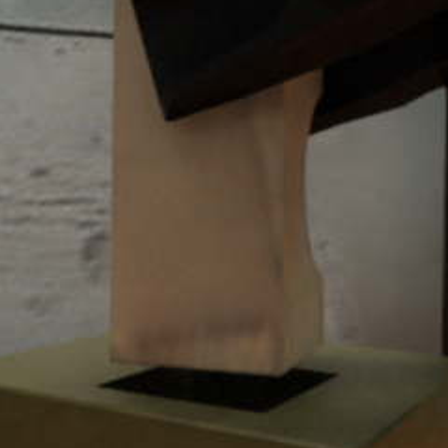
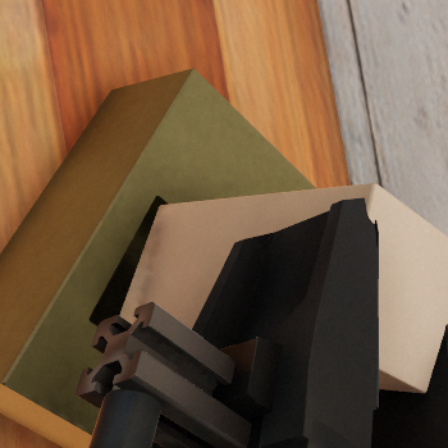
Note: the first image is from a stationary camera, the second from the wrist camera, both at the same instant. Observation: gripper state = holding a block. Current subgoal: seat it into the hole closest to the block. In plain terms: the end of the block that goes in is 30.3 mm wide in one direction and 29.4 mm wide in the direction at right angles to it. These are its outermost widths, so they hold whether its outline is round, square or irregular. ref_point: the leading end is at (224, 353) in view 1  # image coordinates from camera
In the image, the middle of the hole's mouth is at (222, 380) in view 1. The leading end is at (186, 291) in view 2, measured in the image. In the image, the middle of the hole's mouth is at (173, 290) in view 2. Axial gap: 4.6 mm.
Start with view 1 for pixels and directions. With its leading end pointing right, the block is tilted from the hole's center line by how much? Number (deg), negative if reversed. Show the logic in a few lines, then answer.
Leading end at (224, 353)
30 mm back along its center line: (225, 183)
If it were straight, that would be at (226, 183)
The difference has a component of 1.3 px left
At about 5.67 px/mm, that's 1.3 / 5.67 = 0.2 mm
Its tail end leans asin(0.2 / 30) = 0° that way
=> 0
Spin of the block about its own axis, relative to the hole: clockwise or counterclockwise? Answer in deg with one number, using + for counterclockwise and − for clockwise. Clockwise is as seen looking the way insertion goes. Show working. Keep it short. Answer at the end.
Across its leading end, its midline runs from (149, 347) to (304, 360)
Matched to the hole, that would run from (155, 345) to (300, 362)
So it's rolled about 9° counterclockwise
=> 9
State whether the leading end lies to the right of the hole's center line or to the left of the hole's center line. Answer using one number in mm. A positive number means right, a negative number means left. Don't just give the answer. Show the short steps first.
Leading end at (224, 353), hole at (222, 380)
Gap along the axis ≈ 4.6 mm
Pushed straight in, it lands at (223, 379)
Its miss has a component of 0.7 px right
Scale that way ≈ 5.67 px/mm
Offset = 0.7 / 5.67 = 0.1 mm
=> 0.1
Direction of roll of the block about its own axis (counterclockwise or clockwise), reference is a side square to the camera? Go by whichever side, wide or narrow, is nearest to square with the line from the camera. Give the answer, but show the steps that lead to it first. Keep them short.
Across its leading end, its midline runs from (149, 347) to (304, 360)
Square to the camera, that would run from (140, 352) to (307, 354)
So it's rolled about 20° clockwise
=> Clockwise
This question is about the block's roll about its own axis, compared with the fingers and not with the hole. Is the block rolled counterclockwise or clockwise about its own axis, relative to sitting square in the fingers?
Counterclockwise
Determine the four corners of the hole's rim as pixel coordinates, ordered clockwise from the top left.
(93, 386), (195, 355), (340, 374), (261, 414)
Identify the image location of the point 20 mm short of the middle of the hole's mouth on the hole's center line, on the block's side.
(224, 266)
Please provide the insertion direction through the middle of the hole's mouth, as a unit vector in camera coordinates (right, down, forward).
[-0.02, 1.00, 0.00]
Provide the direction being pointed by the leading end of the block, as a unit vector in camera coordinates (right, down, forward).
[-0.01, 1.00, 0.00]
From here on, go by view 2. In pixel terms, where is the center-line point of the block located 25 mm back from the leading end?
(260, 291)
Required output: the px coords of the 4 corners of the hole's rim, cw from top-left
(157, 194), (245, 267), (189, 388), (85, 318)
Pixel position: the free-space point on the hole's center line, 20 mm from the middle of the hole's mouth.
(229, 291)
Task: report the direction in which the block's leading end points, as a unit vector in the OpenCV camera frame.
[-0.76, 0.16, 0.63]
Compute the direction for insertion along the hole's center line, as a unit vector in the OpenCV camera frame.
[-0.76, 0.16, 0.63]
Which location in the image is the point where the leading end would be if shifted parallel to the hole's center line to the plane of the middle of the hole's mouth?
(173, 291)
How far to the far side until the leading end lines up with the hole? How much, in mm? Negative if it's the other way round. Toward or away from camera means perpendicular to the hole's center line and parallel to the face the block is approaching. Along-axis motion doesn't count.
-0.1
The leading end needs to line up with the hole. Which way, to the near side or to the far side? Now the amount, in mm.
0.1 mm to the near side
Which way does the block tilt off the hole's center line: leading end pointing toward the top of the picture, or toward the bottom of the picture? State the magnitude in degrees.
0°
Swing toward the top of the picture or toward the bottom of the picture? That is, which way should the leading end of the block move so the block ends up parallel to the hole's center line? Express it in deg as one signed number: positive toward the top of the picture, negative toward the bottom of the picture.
0
